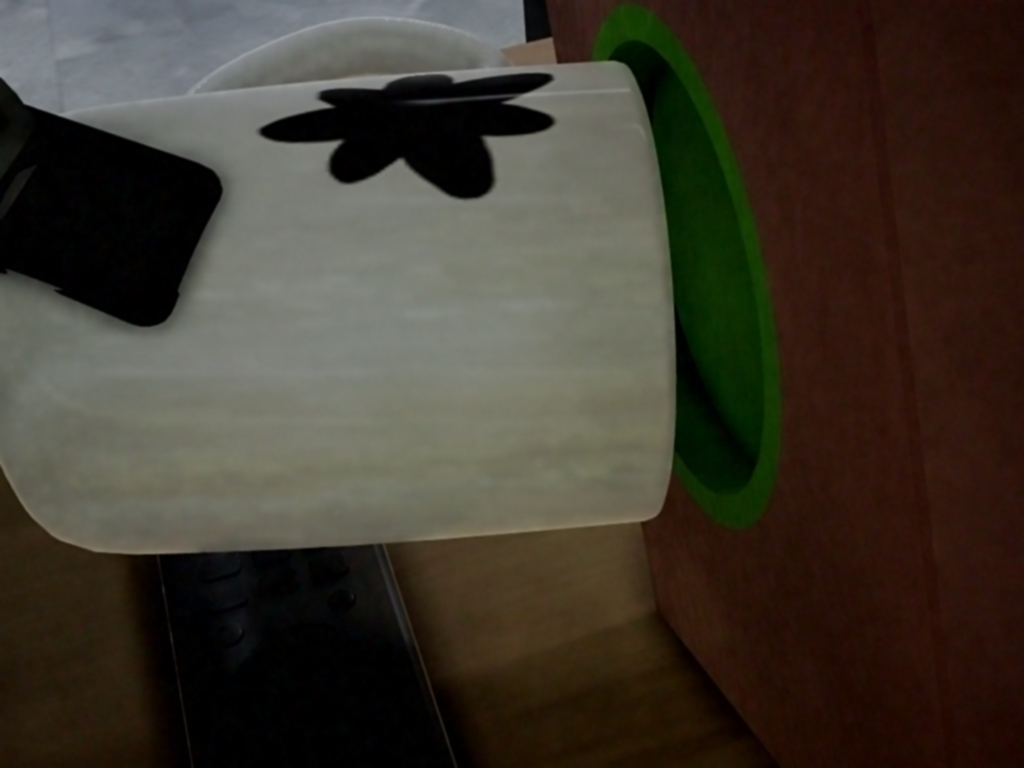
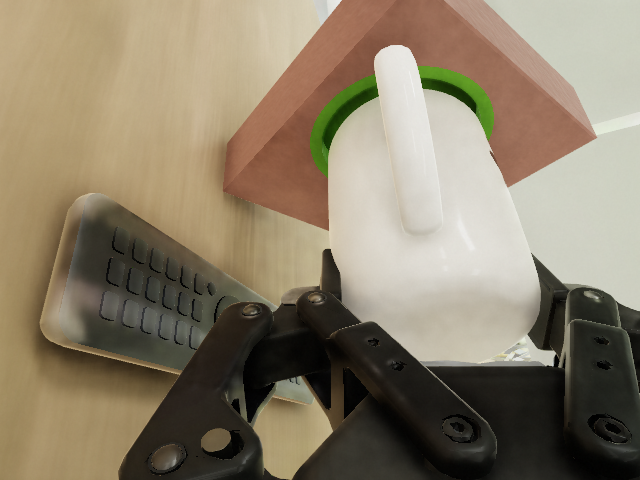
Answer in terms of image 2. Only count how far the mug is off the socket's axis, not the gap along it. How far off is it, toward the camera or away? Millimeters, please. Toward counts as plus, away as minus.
-3.1 mm

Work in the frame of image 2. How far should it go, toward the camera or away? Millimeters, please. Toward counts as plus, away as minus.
+3.1 mm

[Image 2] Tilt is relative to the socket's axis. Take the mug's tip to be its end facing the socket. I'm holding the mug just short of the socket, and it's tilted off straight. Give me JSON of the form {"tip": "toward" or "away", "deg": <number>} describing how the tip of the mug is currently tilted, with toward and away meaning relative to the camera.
{"tip": "away", "deg": 11.0}

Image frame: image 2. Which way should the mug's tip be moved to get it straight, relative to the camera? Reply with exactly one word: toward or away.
toward

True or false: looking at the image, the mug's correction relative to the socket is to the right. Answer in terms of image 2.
False

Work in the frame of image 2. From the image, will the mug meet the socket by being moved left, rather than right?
Yes
